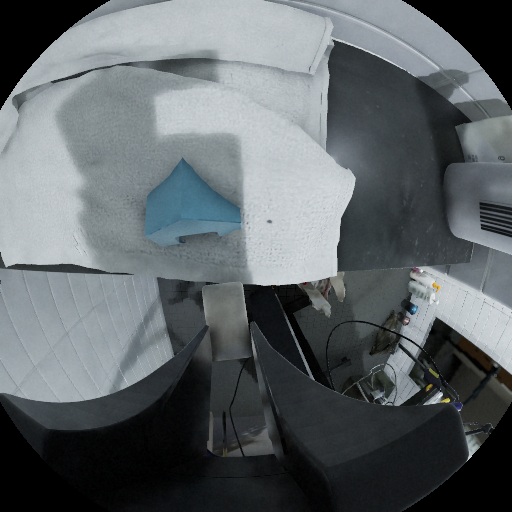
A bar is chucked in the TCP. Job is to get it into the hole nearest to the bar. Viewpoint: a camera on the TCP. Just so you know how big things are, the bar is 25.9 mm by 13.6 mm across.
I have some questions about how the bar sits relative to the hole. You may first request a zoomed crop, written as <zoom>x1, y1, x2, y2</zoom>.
<zoom>110, 220, 290, 400</zoom>
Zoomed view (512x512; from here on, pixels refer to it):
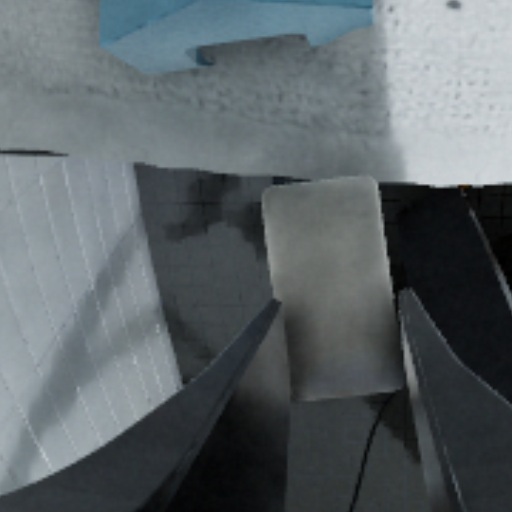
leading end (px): x=319, y=182
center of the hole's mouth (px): x=248, y=50
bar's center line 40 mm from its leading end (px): x=344, y=358
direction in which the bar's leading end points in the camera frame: [-0.15, -0.96, 0.22]
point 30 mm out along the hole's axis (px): x=259, y=184
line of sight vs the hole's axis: 73 degrees
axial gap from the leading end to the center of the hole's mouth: 30.4 mm
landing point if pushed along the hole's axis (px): x=306, y=50
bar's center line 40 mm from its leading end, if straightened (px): x=342, y=357
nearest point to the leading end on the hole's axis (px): x=259, y=186
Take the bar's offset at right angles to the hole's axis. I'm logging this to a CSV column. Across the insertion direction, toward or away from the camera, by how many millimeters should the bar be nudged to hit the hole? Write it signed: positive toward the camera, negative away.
3.9
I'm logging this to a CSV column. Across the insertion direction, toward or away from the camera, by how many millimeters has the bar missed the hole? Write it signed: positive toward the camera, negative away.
-3.9
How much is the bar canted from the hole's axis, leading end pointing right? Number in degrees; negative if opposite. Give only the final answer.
0
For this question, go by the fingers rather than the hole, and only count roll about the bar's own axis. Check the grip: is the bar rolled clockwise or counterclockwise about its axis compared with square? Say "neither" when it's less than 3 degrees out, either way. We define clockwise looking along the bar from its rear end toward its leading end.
neither
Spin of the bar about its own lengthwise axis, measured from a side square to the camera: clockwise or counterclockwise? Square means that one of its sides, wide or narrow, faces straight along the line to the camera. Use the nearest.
counterclockwise
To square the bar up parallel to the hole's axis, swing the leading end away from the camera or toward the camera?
toward
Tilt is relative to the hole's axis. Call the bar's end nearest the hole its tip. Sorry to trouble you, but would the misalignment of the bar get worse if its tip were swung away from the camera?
Yes
